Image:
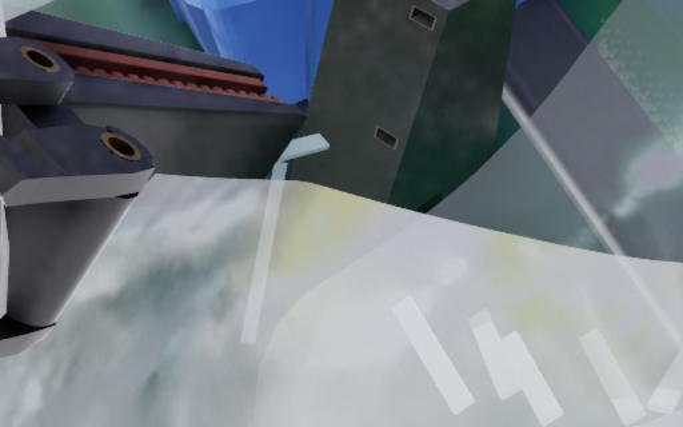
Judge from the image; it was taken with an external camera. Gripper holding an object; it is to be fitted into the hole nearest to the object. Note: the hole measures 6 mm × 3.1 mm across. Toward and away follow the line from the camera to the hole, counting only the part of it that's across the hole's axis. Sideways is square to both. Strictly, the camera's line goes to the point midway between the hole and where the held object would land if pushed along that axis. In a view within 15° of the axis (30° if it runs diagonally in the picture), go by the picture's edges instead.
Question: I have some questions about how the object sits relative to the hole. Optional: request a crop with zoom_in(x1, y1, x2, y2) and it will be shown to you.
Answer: zoom_in(280, 50, 460, 230)
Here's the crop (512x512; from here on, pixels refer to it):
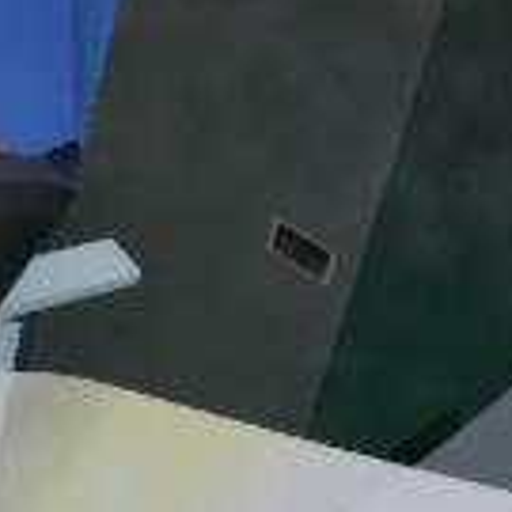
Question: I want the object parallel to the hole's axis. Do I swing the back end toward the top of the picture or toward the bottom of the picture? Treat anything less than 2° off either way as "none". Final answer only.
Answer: down
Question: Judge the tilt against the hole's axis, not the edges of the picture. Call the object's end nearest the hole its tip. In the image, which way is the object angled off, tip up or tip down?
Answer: Tip down
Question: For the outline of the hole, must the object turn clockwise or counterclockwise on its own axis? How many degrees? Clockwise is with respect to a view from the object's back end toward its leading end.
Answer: 15° counterclockwise
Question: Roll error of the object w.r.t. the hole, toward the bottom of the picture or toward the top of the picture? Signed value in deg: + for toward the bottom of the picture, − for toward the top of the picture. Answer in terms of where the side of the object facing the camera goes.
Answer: 15
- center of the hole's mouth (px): (301, 251)
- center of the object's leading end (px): (122, 261)
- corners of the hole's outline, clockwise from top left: (279, 222), (331, 254), (323, 281), (271, 249)
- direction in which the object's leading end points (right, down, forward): [0.61, -0.21, 0.77]
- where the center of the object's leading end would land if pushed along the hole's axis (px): (258, 182)
